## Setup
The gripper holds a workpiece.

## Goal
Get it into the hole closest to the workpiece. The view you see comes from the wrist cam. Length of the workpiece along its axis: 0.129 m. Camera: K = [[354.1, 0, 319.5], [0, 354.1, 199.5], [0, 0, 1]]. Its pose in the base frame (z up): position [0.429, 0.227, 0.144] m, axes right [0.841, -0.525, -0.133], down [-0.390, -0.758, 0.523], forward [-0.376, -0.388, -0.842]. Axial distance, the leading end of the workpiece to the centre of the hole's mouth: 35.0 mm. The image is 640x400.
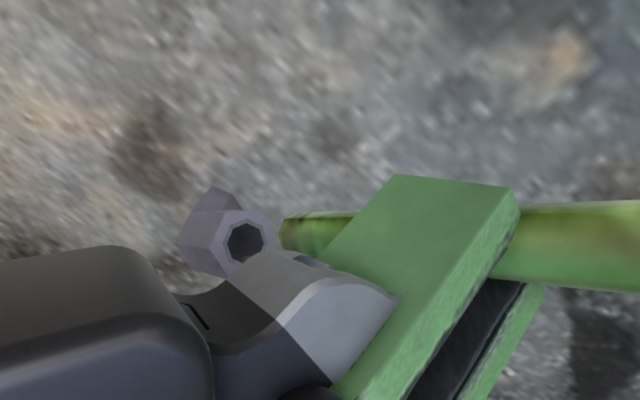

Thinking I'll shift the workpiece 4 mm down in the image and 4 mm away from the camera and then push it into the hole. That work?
No. Swing the workpiece's tail end 4 deg toward the camera, pivoting on its leading end. Then make that move, and slide it straight in.
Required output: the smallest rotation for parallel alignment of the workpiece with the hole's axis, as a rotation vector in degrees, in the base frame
[-1, -3, 2]
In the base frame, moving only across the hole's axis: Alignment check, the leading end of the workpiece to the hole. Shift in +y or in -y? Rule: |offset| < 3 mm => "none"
-y
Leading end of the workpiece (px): [293, 235]
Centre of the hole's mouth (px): [246, 243]
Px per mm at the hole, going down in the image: 2.7
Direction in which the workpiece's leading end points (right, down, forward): [-0.69, 0.05, 0.72]
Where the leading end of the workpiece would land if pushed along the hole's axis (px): [237, 232]
